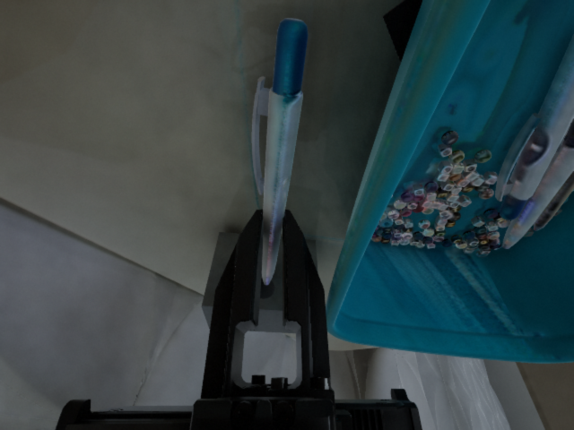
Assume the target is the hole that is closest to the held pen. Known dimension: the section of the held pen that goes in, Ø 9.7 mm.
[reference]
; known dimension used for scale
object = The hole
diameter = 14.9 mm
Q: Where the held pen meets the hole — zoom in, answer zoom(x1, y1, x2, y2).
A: zoom(220, 220, 320, 320)
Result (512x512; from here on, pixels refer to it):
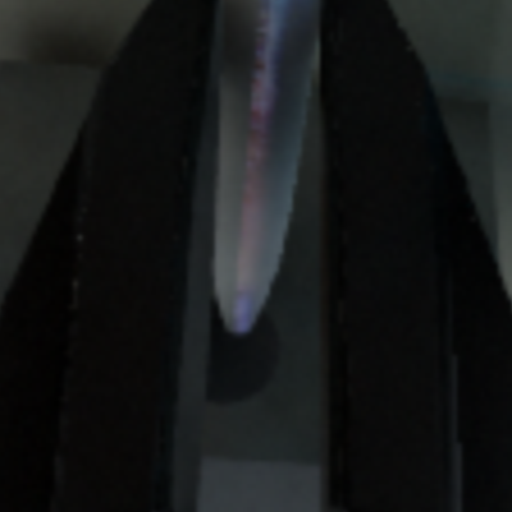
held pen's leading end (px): (238, 323)
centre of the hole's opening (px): (224, 348)
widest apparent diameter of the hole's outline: 113 px
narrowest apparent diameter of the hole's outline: 108 px
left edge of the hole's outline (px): (167, 342)
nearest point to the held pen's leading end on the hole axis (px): (224, 341)
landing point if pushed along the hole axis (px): (237, 330)
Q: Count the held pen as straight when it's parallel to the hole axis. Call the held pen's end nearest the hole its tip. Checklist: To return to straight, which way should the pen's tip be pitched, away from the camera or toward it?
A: The tip should be pitched 3.4° away from the camera.
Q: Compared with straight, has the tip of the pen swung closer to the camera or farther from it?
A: closer
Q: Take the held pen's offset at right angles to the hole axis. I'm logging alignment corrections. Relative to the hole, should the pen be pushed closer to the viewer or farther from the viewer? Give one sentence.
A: It should be pushed closer to the viewer.
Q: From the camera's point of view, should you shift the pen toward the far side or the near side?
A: The near side
